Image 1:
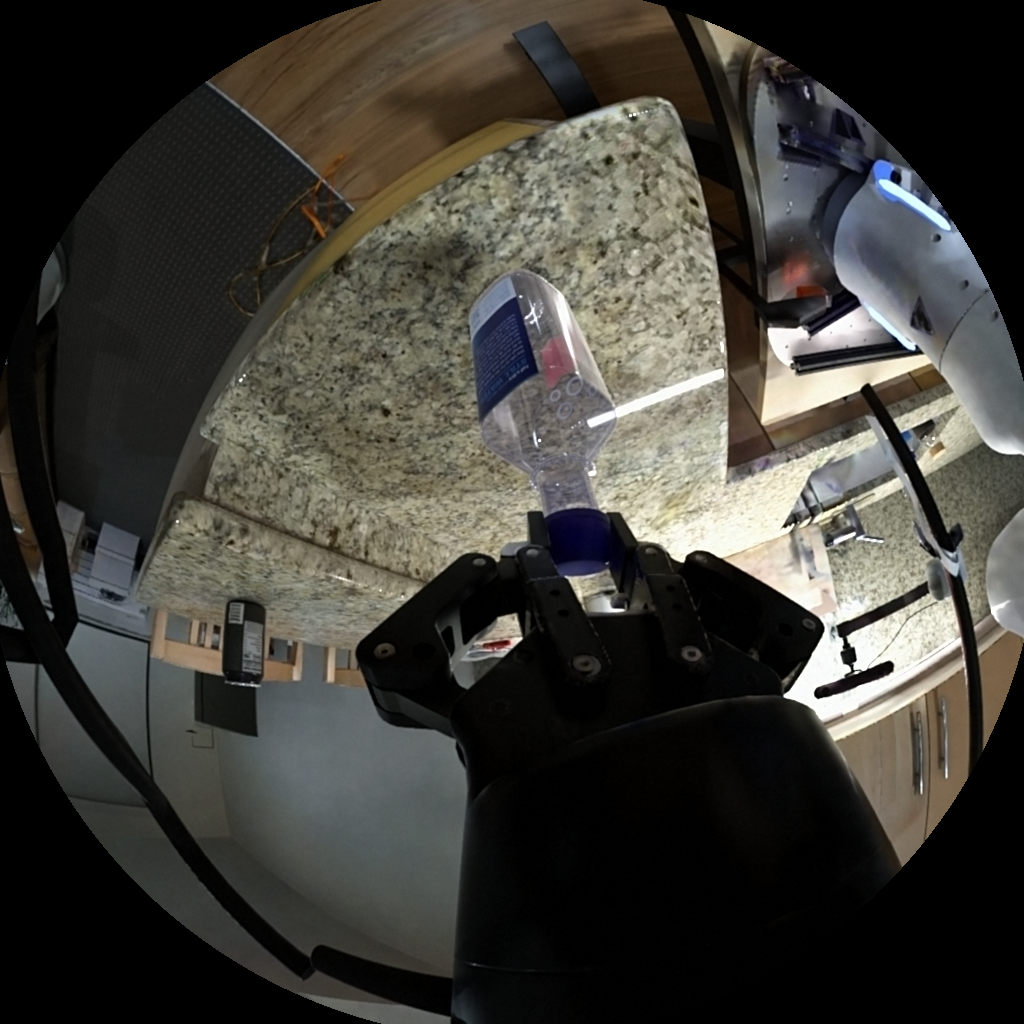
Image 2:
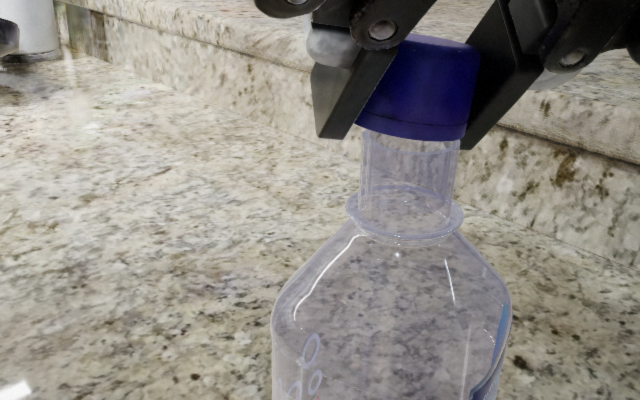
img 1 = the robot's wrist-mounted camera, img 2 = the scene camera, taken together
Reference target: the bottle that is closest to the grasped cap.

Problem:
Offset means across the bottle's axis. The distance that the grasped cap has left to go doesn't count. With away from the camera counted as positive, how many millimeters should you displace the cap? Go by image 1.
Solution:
-2.6 mm
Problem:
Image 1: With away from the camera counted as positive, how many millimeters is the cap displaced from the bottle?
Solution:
2.6 mm
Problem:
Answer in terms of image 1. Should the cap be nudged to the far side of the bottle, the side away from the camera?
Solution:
No
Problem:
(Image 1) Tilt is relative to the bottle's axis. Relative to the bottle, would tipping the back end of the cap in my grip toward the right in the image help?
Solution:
Yes
